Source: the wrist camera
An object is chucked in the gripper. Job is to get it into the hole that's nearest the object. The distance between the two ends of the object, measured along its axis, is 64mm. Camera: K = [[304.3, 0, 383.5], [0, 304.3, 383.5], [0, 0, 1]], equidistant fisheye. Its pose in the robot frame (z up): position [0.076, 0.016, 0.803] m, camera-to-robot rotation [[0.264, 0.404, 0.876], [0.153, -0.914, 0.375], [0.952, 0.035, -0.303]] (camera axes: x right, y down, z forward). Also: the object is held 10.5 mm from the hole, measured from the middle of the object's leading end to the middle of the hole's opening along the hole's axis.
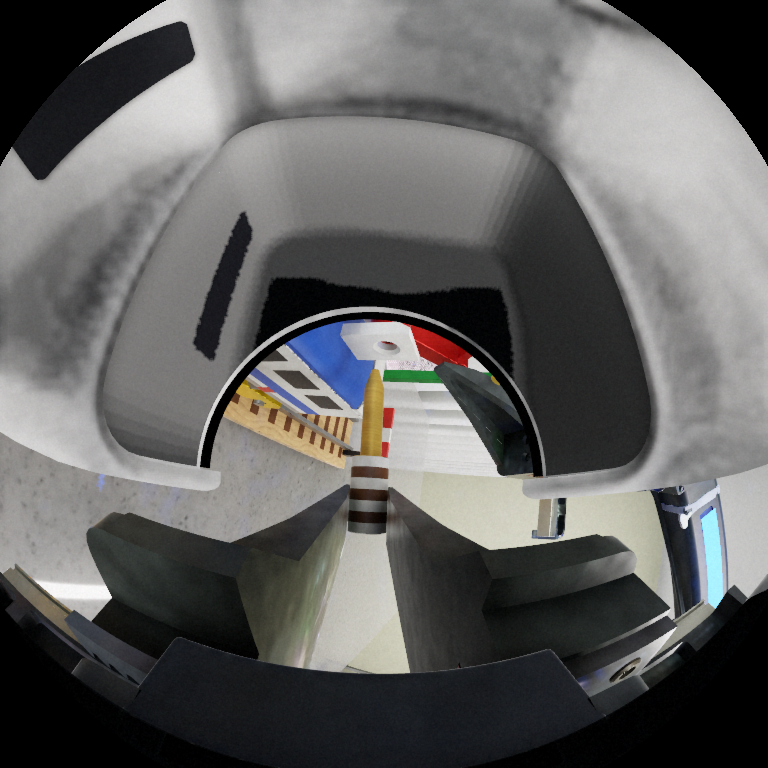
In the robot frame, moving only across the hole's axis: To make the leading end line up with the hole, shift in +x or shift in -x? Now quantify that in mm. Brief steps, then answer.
Move right ≈ 2.8 mm, along [0.36, -0.02, 0.93]
Move away from the camera ≈ -1.5 mm, along [0.93, 0.01, -0.36]
x: 2.8 × 0.36 + -1.5 × 0.93 = -0.4 mm
Final answer: -x, 0.4 mm

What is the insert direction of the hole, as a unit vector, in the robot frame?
[0.00, 1.00, 0.02]

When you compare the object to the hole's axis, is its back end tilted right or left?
right

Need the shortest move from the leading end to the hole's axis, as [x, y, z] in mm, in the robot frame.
[-0.4, -0.1, 3.2]

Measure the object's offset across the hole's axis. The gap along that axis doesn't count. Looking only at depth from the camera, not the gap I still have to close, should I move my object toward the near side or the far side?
Toward the near side.

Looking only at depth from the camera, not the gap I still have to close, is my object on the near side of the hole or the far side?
It's on the far side.

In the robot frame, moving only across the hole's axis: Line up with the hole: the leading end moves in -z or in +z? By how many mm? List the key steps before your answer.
Move right ≈ 2.8 mm, along [0.36, -0.02, 0.93]
Move away from the camera ≈ -1.5 mm, along [0.93, 0.01, -0.36]
z: 2.8 × 0.93 + -1.5 × -0.36 = 3.1 mm
Final answer: +z, 3.1 mm
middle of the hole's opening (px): (387, 348)
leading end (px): (375, 370)
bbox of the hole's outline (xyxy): [375, 341, 398, 353]
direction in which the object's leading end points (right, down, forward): [0.04, -0.93, 0.37]
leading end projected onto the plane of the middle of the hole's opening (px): (380, 348)
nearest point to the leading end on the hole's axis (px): (382, 370)
